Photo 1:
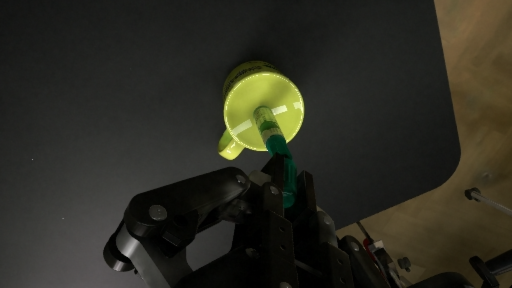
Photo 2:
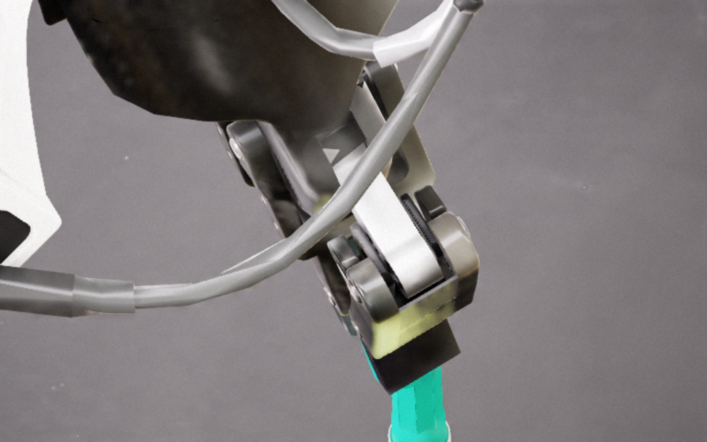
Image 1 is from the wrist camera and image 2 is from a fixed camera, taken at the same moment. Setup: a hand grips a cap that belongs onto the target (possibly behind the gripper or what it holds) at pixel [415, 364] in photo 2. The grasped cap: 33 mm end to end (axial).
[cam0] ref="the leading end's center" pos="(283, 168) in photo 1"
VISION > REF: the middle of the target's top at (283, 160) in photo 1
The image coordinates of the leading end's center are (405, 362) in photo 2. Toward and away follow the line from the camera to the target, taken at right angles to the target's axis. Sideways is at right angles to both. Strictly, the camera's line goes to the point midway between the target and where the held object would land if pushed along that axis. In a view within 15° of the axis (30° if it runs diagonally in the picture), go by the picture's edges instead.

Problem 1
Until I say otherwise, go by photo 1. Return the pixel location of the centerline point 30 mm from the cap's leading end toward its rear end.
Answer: (283, 196)
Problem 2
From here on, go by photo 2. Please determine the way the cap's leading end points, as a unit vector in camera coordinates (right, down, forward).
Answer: [0.26, 0.61, 0.75]
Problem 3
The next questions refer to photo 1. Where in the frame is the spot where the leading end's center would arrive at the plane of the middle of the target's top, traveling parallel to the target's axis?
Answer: (282, 165)
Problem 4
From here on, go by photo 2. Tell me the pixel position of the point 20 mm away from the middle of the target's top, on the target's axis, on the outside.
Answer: (412, 317)
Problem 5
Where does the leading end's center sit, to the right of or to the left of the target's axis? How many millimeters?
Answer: left, 2.6 mm
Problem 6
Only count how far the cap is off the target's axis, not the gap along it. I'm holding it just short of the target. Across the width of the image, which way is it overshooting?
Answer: To the left.
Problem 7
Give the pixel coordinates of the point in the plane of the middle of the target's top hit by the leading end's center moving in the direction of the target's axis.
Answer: (406, 373)
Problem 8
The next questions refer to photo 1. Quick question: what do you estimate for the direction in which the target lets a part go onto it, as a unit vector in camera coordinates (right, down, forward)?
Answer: [-0.10, -0.36, 0.93]
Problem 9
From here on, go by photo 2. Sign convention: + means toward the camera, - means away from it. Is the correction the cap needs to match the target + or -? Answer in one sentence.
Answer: The correction is -.
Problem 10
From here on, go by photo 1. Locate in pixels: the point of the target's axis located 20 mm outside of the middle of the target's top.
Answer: (289, 174)
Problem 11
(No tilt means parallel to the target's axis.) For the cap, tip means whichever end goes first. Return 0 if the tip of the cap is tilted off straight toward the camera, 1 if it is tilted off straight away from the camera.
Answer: 0
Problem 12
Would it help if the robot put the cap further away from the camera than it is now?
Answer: No
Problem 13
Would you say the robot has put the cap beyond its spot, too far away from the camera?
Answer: Yes
